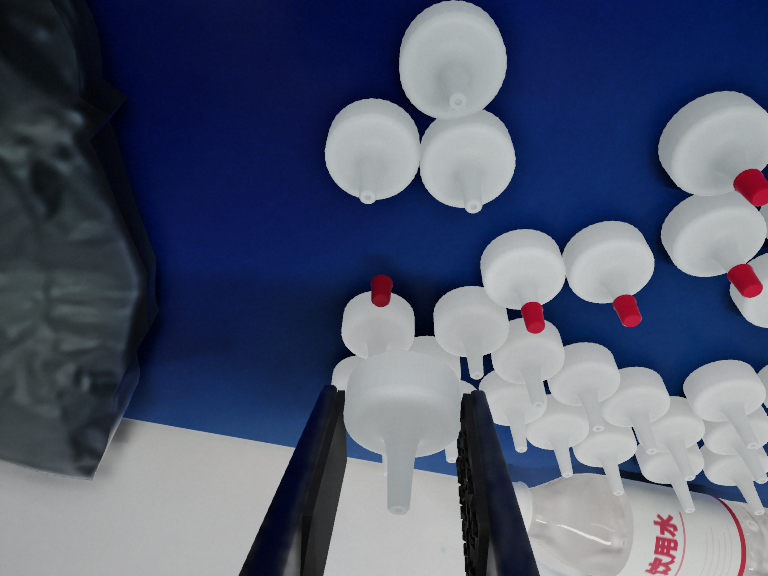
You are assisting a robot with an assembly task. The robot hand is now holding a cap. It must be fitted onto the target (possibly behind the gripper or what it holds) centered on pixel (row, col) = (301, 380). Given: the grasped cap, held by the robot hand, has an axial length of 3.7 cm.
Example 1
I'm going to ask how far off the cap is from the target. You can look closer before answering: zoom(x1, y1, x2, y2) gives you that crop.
zoom(290, 220, 590, 520)
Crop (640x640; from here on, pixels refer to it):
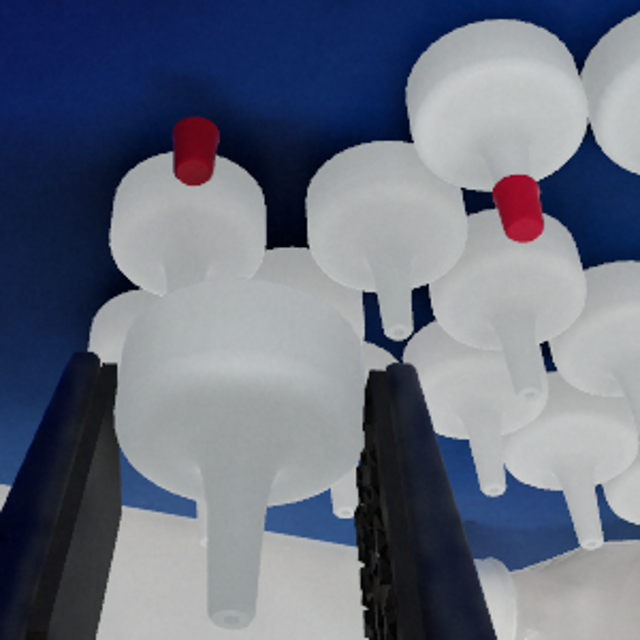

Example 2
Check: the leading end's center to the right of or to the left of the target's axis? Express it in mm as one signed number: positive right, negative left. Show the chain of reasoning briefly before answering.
Leading end at x=243, y=359, target at x=193, y=173
Gap along the axis ≈ 42.3 mm
Pushed straight on, it lands at x=245, y=156
Its miss has a component of 51.4 px right
Scale that way ≈ 6.02 px/mm
Offset = 51.4 / 6.02 = 8.5 mm
Answer: +8.5

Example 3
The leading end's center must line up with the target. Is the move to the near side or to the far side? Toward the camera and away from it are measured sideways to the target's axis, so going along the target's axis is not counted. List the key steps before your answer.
Leading end at x=243, y=359, target at x=193, y=173
Gap along the axis ≈ 42.3 mm
Pushed straight on, it lands at x=245, y=156
Its miss has a component of 19.5 px to the near side
Scale that way ≈ 4.48 px/mm
Offset = 19.5 / 4.48 = 4.4 mm
Answer: far side
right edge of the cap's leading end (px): x=363, y=367
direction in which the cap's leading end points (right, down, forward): [0.06, -0.65, 0.76]
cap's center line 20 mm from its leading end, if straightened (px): x=241, y=487
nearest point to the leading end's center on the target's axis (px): x=180, y=376
